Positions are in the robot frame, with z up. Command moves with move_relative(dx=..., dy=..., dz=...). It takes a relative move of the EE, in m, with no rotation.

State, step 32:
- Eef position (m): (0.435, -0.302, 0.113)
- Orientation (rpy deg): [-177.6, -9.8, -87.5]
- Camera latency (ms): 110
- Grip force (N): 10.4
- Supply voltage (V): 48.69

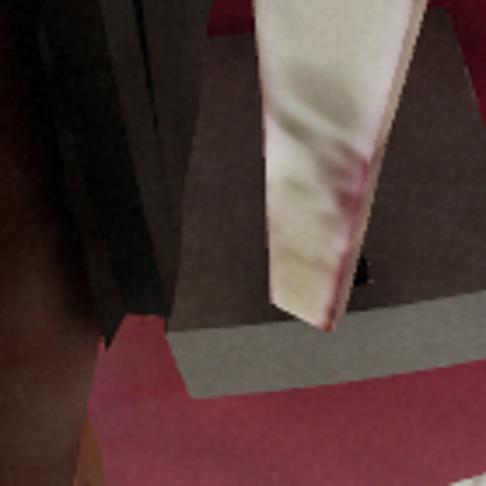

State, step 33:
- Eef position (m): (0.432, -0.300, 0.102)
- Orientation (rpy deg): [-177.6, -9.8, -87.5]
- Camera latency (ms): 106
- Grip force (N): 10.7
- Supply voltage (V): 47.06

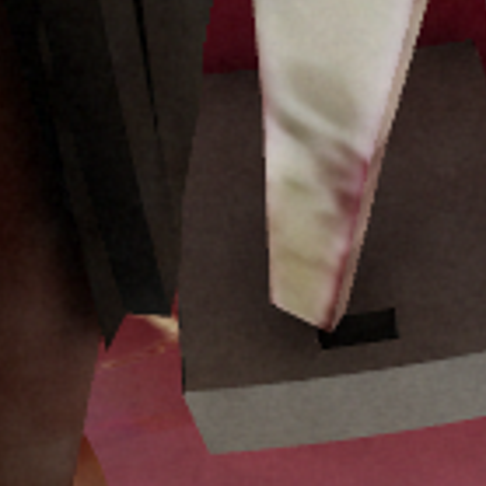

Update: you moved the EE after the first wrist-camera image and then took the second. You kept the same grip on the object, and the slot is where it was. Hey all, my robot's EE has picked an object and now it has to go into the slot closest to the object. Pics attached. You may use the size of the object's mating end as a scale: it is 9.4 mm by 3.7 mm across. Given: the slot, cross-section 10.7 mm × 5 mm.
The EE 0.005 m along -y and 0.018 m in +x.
move_relative(dx=0.018, dy=-0.005, dz=0.000)
